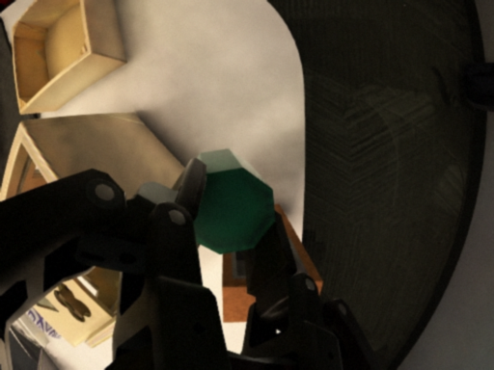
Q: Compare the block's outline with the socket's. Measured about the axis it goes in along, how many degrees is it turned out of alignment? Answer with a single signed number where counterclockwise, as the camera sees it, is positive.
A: +7.2 degrees
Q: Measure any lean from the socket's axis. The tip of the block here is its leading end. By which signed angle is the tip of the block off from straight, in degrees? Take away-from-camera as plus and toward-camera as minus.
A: +5.0°
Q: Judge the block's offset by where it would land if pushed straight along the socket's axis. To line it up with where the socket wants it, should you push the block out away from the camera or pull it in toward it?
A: Push out
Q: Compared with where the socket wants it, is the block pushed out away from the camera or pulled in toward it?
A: Pulled in
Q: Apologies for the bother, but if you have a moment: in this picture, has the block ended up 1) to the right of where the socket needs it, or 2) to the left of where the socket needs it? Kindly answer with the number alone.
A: 2
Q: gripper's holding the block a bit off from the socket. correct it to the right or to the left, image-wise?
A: to the right
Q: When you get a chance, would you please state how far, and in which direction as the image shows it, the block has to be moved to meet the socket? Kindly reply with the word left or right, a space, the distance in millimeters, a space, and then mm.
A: right 21 mm
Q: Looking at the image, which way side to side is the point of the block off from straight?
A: Right
